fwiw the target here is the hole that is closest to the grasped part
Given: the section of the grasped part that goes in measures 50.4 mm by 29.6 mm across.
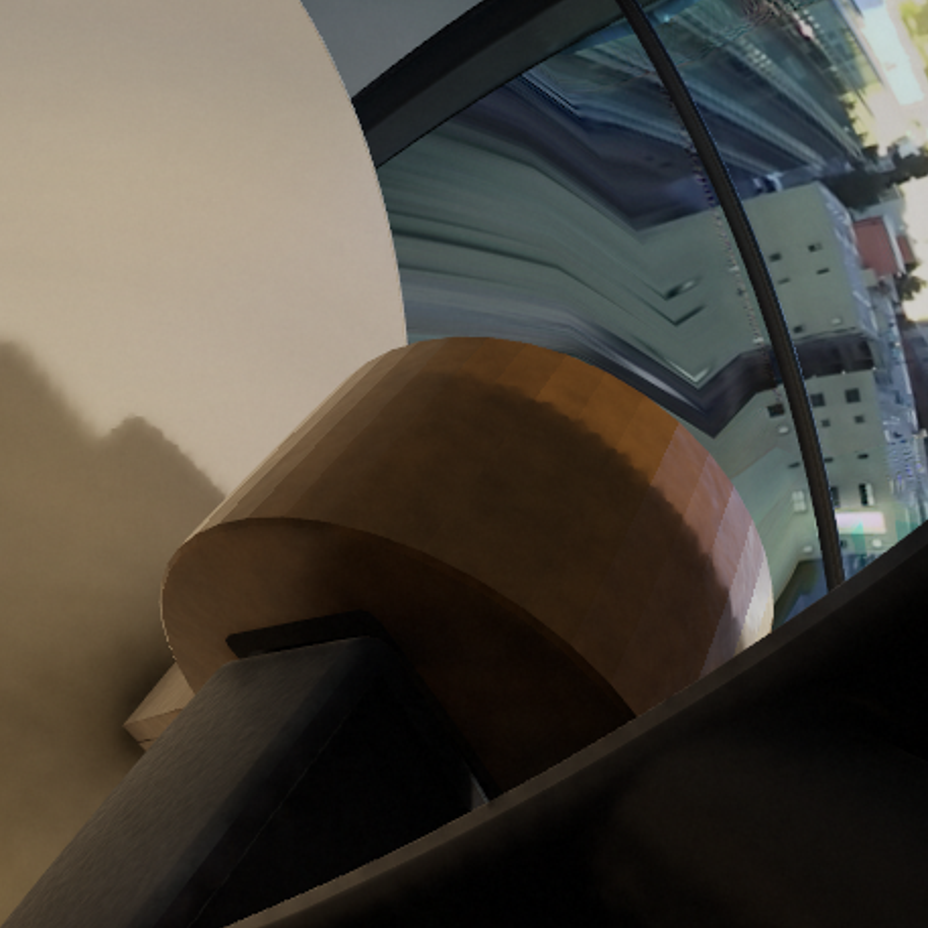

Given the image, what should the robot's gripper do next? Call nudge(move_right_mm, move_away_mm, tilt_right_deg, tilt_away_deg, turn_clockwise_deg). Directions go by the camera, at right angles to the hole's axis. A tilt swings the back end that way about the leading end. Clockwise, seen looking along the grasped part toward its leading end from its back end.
nudge(0.0, 12.1, 0, 5, -1)
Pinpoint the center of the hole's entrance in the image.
(400, 763)
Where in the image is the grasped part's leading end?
(396, 769)
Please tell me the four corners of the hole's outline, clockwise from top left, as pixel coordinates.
(242, 652), (374, 632), (548, 875), (415, 851)
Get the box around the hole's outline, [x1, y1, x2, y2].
[242, 632, 548, 875]
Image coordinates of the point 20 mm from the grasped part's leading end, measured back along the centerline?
(322, 879)
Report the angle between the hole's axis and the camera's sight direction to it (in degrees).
64°
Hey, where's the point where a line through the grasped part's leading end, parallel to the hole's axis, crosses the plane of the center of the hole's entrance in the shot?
(419, 733)
